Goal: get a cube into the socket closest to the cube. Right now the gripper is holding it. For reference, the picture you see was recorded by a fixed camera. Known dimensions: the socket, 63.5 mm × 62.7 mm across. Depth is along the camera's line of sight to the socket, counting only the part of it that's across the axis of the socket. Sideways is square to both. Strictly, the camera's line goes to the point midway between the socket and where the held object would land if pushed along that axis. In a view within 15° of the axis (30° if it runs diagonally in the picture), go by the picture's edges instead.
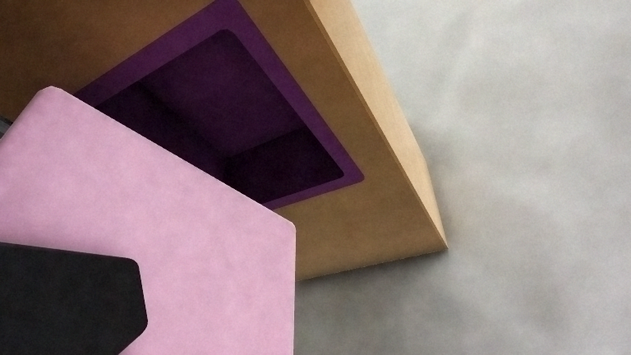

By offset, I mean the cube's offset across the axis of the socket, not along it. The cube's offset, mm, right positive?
-17.1 mm
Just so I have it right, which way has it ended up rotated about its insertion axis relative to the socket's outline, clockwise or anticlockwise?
Anticlockwise
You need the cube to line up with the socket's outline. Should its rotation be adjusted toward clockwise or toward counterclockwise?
It should be adjusted toward clockwise.
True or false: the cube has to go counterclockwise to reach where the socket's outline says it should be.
False.
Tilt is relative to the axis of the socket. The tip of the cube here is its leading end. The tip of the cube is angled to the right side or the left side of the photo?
It is angled to the left side.
